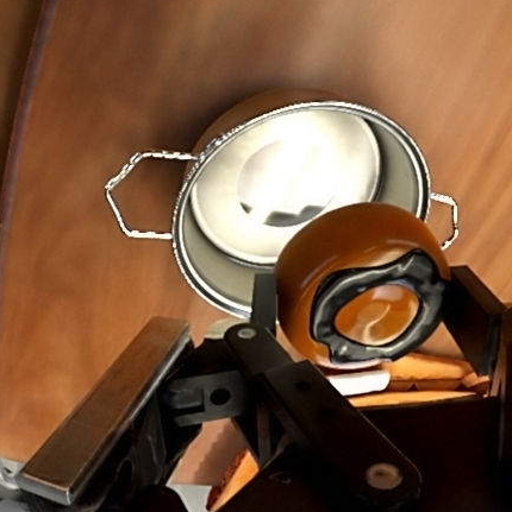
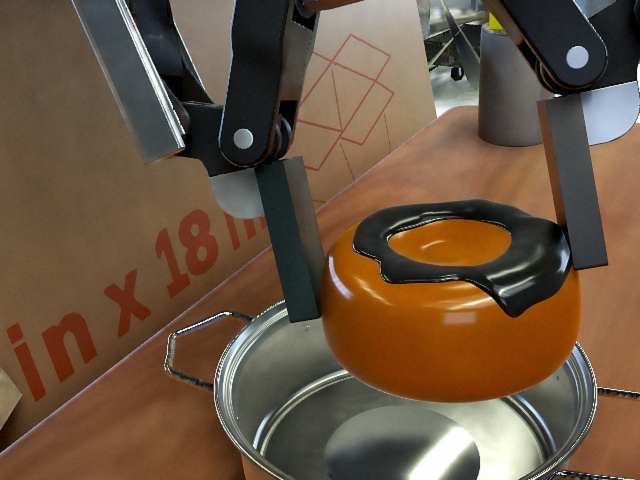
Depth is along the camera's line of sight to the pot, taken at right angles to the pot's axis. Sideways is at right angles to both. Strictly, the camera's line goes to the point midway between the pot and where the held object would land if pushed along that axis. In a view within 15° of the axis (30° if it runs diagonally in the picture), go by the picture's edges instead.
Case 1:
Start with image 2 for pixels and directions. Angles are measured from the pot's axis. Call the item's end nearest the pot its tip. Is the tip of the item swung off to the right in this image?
Yes.
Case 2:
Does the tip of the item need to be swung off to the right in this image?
No.
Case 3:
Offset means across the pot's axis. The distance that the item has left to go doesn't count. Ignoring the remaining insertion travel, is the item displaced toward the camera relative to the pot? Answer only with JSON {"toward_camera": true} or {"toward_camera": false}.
{"toward_camera": true}
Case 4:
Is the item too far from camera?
No
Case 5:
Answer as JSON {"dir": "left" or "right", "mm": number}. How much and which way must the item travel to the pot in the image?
{"dir": "left", "mm": 12.2}
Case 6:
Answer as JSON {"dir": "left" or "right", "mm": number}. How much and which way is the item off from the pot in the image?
{"dir": "right", "mm": 12.2}
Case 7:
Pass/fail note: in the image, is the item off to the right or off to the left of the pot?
Off to the right
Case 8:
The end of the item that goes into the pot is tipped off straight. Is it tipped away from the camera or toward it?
toward
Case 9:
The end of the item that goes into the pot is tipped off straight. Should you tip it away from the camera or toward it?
away
